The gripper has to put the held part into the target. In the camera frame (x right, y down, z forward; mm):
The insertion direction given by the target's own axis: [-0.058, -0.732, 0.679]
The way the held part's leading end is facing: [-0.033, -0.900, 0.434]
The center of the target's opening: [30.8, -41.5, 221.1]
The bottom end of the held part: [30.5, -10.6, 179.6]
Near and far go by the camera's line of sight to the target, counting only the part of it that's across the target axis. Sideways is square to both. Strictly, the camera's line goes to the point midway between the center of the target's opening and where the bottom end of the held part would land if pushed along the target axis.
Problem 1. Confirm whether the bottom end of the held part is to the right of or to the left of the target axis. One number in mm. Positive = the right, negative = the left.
-0.3
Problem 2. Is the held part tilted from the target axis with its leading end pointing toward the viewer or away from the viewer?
Toward
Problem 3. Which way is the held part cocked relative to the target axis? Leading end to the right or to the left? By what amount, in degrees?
Right, 6 deg
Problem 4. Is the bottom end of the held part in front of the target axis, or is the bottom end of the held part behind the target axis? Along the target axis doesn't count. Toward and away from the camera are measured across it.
In front
